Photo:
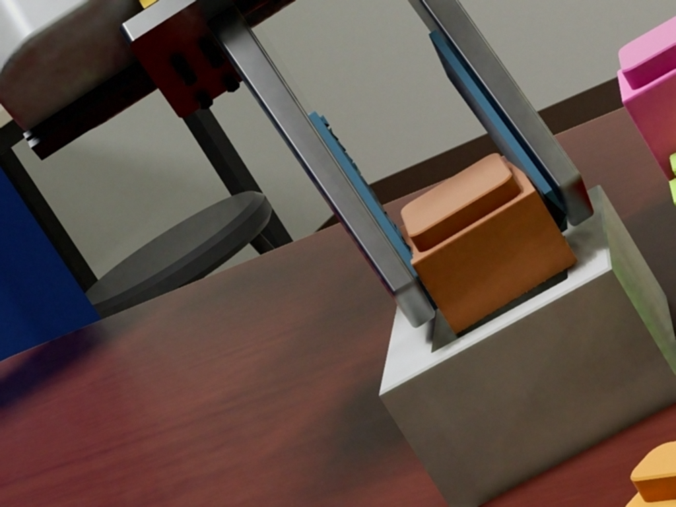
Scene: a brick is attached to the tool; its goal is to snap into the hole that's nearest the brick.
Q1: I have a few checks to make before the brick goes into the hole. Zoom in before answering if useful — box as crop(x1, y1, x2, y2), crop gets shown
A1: crop(366, 110, 676, 420)
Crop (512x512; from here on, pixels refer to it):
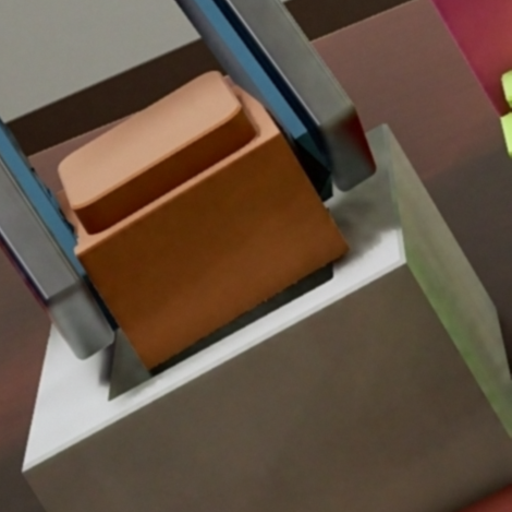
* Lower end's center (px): (232, 278)
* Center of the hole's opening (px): (221, 301)
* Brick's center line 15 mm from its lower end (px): (178, 189)
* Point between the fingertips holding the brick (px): (213, 234)
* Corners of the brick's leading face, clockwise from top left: (121, 304), (312, 190), (351, 250), (147, 372)
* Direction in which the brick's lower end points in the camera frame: [0.52, 0.82, 0.26]
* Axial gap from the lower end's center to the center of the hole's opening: 2.1 mm
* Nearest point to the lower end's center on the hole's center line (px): (213, 289)
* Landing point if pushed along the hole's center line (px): (239, 290)
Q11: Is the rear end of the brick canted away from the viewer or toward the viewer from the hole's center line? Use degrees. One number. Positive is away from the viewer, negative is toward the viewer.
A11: -4
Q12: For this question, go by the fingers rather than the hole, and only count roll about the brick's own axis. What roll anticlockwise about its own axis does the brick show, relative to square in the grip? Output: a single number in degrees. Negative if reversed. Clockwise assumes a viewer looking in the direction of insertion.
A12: -5
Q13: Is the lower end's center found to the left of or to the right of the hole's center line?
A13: Right
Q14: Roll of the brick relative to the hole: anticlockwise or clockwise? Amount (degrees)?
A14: 8° anticlockwise
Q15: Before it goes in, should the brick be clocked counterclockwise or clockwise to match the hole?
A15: clockwise
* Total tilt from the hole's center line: 4°
